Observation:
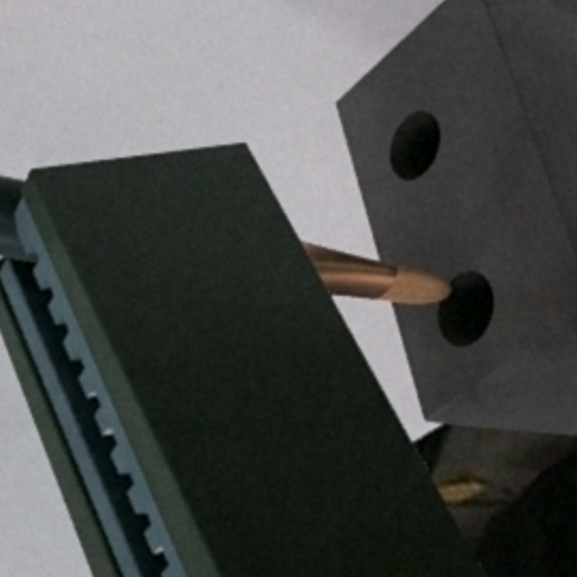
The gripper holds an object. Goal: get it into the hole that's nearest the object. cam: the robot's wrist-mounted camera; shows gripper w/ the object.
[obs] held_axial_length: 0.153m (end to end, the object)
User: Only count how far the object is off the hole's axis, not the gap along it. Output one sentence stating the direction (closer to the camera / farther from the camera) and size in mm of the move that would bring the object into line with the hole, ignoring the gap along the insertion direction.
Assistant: Move it 2.0 mm closer to the camera.

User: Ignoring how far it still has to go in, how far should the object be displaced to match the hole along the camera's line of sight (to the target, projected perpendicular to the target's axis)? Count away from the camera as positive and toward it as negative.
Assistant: -2.0 mm

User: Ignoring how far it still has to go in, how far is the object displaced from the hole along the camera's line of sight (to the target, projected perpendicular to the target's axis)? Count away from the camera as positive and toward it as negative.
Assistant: +2.0 mm

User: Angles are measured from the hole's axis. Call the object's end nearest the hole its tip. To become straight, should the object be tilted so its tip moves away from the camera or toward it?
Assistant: It should be tilted so its tip moves away from the camera.

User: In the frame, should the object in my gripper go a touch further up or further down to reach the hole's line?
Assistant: down
